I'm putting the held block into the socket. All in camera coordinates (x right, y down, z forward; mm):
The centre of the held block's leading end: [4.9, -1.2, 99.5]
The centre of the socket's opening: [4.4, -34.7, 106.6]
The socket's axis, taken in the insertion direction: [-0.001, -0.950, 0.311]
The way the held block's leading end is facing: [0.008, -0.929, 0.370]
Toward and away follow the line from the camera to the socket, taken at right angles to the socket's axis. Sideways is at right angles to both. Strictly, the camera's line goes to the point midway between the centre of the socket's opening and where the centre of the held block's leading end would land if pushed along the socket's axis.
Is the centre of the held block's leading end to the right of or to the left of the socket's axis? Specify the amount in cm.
0.03 cm right
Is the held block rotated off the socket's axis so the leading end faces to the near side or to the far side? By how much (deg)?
4° to the far side
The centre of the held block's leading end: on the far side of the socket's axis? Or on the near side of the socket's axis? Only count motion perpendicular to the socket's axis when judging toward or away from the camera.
far side
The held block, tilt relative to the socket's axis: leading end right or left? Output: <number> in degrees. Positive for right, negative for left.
0
